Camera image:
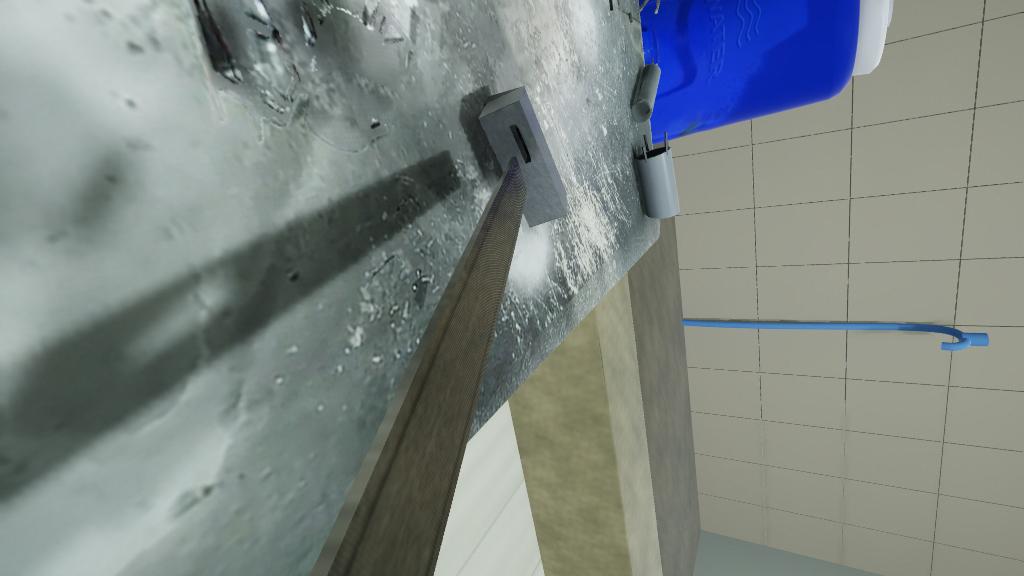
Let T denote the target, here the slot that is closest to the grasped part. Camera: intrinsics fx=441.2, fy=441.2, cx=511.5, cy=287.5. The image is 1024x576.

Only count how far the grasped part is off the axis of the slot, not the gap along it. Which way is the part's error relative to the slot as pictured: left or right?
Right
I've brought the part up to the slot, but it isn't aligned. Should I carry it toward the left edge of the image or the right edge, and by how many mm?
The left edge, 2.7 mm
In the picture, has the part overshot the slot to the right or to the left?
It has overshot to the right.
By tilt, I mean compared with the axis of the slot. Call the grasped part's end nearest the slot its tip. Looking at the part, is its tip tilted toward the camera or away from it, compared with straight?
away
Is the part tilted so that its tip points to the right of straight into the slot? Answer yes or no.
yes
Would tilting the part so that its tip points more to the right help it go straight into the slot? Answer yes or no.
no
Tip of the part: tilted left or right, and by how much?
Right by 2°
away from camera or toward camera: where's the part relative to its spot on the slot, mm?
away from camera, 4.7 mm
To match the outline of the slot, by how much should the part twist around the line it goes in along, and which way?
Anticlockwise, 6°.
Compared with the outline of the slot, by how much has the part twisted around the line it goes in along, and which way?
Clockwise, 6°.
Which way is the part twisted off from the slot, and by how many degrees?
Clockwise, 6°
